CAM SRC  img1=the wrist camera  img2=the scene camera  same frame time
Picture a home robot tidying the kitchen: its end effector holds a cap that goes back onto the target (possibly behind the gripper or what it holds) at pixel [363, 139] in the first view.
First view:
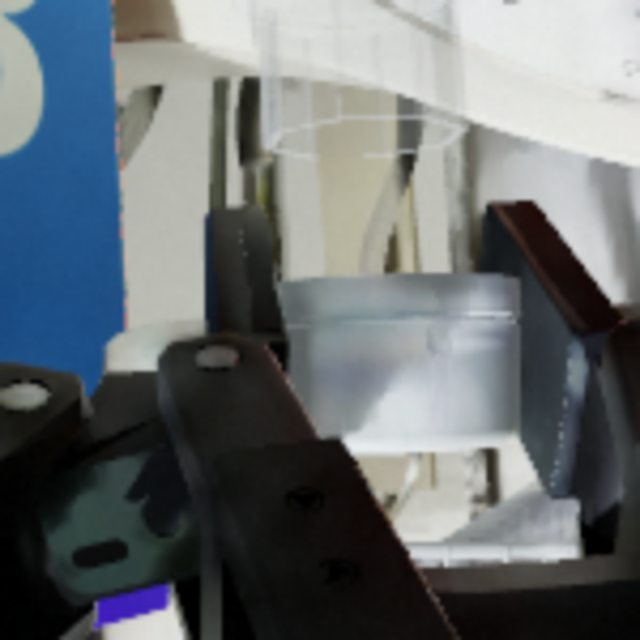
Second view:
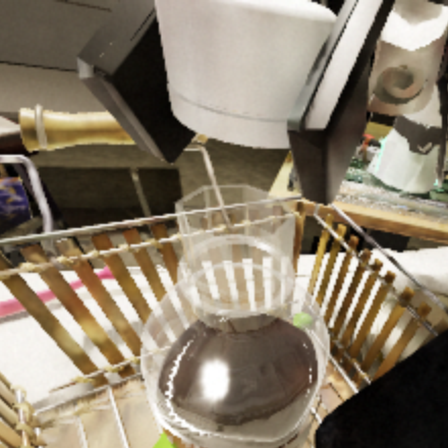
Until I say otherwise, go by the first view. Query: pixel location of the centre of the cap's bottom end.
(390, 283)
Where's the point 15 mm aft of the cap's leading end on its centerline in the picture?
(393, 409)
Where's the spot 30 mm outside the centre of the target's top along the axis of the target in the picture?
(376, 377)
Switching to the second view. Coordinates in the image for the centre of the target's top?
(237, 210)
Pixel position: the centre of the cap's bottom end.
(254, 116)
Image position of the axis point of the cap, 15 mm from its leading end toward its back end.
(251, 25)
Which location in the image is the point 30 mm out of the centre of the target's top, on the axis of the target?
(229, 55)
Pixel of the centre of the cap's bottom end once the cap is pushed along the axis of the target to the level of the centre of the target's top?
(255, 199)
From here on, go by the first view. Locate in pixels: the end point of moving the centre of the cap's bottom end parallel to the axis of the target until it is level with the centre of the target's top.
(380, 127)
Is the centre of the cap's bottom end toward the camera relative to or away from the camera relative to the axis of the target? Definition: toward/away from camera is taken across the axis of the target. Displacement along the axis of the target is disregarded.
Toward
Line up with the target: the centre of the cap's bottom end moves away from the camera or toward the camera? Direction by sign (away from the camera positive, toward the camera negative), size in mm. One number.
6.5
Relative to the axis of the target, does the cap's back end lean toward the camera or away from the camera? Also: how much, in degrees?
Away, 1.0°
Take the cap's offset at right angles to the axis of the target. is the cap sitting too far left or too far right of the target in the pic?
too far right
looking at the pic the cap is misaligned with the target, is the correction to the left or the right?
to the left
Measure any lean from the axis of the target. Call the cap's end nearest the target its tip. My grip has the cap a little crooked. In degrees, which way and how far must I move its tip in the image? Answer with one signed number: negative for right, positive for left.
1.6°
